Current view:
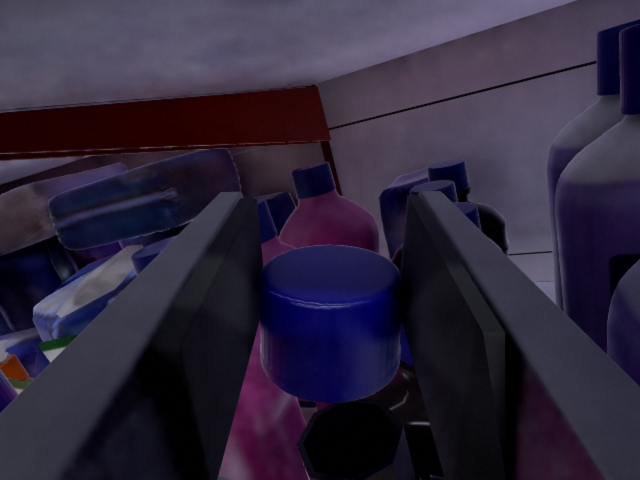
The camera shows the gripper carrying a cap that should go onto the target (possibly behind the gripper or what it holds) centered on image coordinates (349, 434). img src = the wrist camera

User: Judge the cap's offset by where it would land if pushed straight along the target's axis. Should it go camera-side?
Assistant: Yes.
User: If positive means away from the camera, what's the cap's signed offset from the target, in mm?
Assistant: +4 mm
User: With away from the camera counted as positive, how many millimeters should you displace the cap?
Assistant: -4 mm
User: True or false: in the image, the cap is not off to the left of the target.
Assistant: True
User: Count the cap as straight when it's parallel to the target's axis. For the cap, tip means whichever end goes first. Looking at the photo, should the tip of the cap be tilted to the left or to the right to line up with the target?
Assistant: To the right.
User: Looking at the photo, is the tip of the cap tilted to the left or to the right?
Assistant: To the left.
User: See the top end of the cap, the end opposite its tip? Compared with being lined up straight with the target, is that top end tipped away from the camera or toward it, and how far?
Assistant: Toward the camera, 5 degrees.
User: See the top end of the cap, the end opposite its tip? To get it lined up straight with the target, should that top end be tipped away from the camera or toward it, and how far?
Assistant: Away from the camera, 5 degrees.
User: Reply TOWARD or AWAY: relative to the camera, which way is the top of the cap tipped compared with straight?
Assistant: TOWARD
